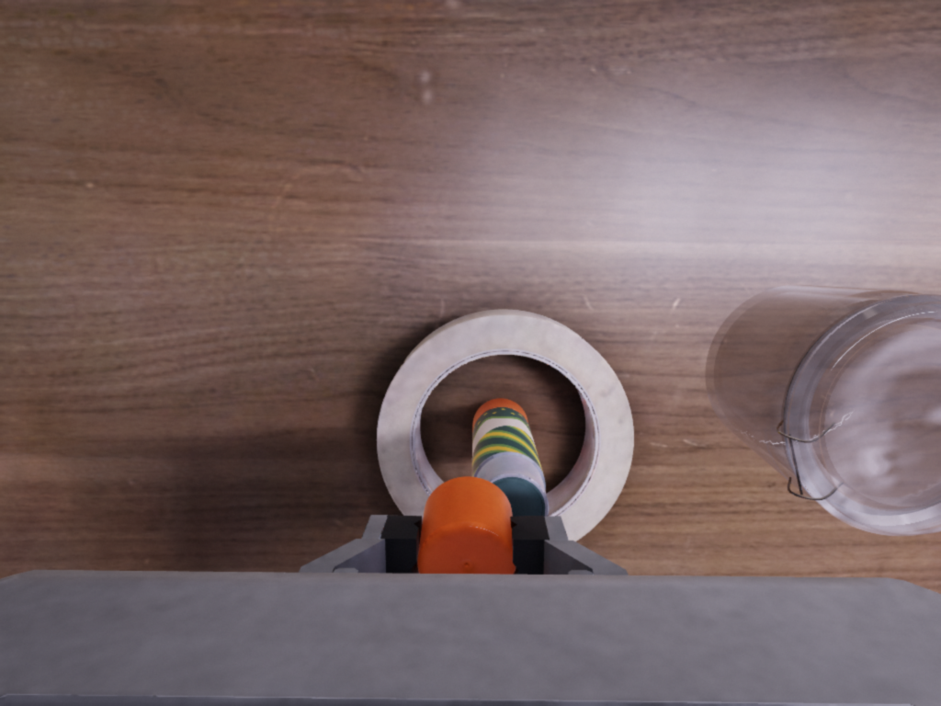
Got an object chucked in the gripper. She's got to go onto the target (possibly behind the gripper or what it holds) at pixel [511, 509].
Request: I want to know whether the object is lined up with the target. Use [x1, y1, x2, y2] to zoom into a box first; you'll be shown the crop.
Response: [340, 340, 640, 640]
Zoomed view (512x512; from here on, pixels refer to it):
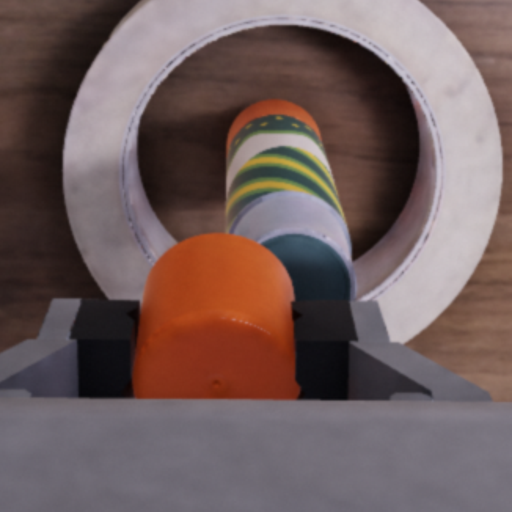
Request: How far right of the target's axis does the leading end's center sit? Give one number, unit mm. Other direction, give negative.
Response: -13.8
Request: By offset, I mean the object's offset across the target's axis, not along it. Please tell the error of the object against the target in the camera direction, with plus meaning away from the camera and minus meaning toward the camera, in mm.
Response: -5.7 mm
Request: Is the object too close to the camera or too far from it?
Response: Too close
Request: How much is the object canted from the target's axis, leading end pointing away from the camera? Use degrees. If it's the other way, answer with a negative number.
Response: -8
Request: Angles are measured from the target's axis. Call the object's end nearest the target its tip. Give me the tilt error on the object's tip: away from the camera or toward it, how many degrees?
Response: Toward the camera, 8°
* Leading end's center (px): (218,299)
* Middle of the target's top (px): (293,289)
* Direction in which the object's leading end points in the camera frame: [0.01, -0.31, 0.95]
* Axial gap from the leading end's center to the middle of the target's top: 15.5 mm
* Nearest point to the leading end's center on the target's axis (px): (298,325)
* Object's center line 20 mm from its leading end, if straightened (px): (217,353)
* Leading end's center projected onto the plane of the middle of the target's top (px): (219,264)
